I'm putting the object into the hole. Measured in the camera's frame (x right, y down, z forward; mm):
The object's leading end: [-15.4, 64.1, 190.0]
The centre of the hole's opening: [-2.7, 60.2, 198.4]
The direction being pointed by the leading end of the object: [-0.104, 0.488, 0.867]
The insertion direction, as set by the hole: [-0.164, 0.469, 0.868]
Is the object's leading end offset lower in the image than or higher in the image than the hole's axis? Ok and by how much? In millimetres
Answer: Lower, 7.4 mm
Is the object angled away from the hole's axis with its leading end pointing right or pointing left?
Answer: Right
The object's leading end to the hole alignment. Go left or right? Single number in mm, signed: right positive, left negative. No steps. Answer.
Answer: 13.4
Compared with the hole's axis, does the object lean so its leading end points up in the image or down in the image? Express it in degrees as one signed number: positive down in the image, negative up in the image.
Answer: 1
